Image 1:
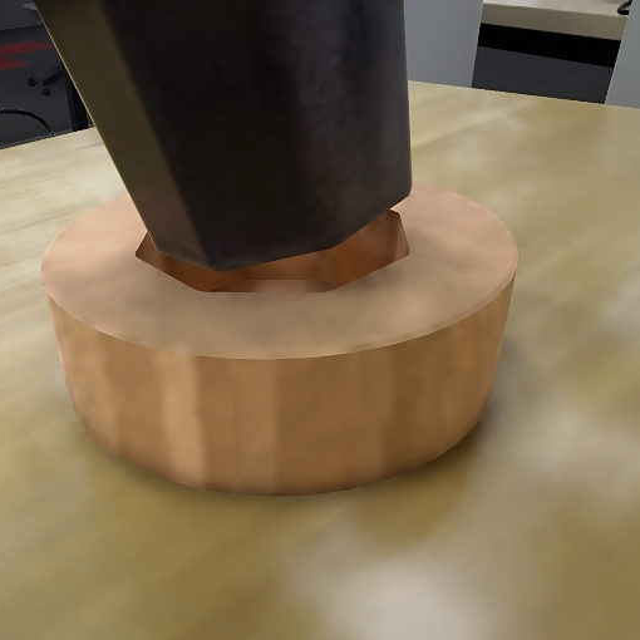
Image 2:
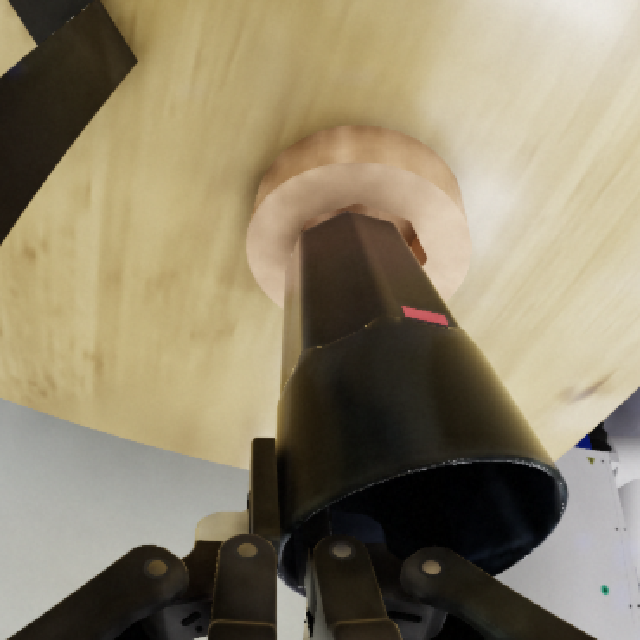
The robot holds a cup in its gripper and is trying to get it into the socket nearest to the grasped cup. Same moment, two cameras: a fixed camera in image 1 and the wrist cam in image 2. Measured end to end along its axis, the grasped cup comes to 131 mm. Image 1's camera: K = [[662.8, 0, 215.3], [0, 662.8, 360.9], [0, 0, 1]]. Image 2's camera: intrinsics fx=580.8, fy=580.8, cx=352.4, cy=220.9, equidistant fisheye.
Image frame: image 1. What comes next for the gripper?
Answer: Tilt the cup's tail end 13.4° right and 2.9° away from the camera, pivoting on its leading end. Shift the cup 2.1 mm left and 4.8 mm away from the camera. Then slide it straight in.

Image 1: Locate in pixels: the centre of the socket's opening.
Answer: (271, 233)

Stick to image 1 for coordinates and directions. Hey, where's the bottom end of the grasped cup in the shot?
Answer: (281, 205)

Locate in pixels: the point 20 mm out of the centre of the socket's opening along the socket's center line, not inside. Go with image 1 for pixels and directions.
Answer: (269, 138)

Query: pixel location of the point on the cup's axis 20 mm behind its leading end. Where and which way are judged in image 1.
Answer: (255, 107)

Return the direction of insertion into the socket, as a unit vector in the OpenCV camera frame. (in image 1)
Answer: [0.06, 0.84, 0.54]

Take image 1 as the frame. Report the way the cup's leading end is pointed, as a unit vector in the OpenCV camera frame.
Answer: [0.29, 0.78, 0.55]

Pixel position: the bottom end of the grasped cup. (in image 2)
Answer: (348, 265)

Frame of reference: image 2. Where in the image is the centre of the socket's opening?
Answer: (358, 258)

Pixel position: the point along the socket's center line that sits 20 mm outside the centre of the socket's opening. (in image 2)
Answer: (357, 291)

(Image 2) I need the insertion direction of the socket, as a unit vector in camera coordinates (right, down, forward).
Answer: [0.02, -0.62, 0.78]

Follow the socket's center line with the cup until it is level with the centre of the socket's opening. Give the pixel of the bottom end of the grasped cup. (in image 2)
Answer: (349, 252)

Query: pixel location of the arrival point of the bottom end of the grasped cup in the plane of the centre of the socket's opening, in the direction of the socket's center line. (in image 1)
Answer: (281, 241)
